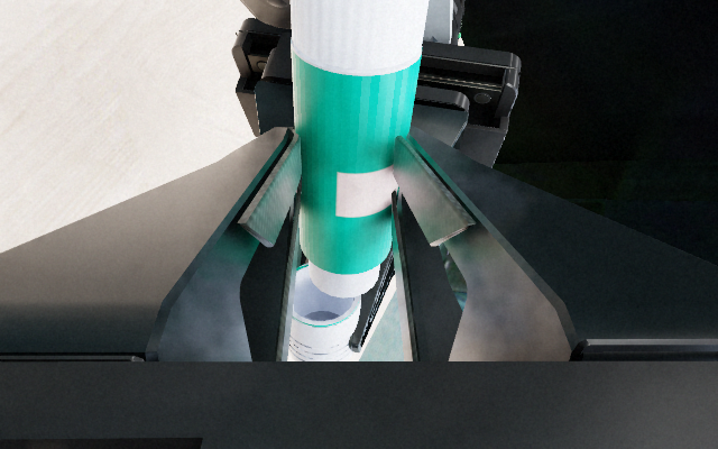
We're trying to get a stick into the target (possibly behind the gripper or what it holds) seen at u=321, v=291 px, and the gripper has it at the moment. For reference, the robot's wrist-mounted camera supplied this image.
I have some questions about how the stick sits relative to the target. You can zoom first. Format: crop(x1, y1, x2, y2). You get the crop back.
crop(90, 0, 500, 410)
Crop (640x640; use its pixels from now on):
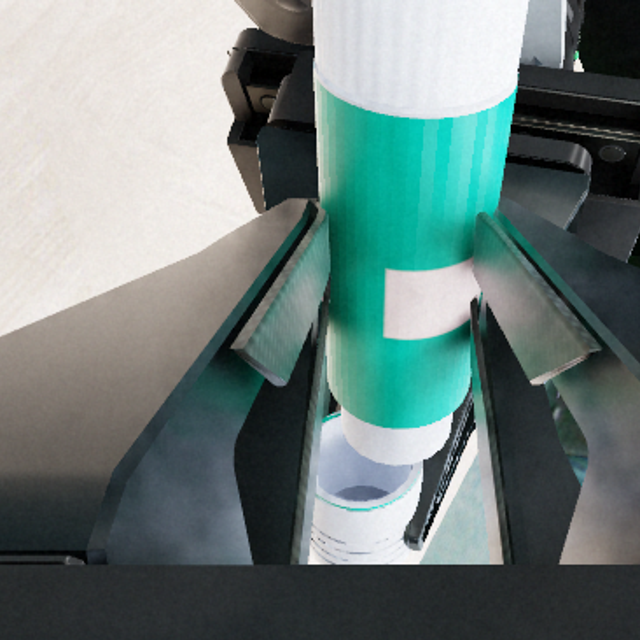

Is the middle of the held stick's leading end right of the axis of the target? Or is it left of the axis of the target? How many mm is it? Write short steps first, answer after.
Leading end at (396, 419), target at (360, 455)
Gap along the axis ≈ 14.8 mm
Pushed straight in, it lands at (394, 466)
Its miss has a component of 33.5 px right
Scale that way ≈ 5.09 px/mm
Offset = 33.5 / 5.09 = 6.6 mm
So: 6.6 mm right

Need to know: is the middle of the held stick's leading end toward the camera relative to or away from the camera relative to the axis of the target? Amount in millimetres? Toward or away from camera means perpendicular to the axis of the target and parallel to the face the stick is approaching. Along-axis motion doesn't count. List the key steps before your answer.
Leading end at (396, 419), target at (360, 455)
Gap along the axis ≈ 14.8 mm
Pushed straight in, it lands at (394, 466)
Its miss has a component of 11.2 px toward the camera
Scale that way ≈ 4.24 px/mm
Offset = 11.2 / 4.24 = 2.6 mm
So: 2.6 mm toward

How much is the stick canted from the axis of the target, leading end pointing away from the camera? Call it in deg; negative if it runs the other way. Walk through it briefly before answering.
Leading end at (396, 419)
50 mm back along its center line: (409, 182)
If it were straight, that would be at (407, 185)
The difference has a component of 3.2 px away from the camera
At about 4.36 px/mm, that's 3.2 / 4.36 = 0.7 mm
Its tail end leans asin(0.7 / 50) = 1° that way, so its leading end points toward the camera
So: -1

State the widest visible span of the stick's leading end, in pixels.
109

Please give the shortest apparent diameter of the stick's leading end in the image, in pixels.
85

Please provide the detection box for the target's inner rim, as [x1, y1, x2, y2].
[306, 412, 414, 501]

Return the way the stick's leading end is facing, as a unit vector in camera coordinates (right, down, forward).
[-0.06, 0.70, 0.72]
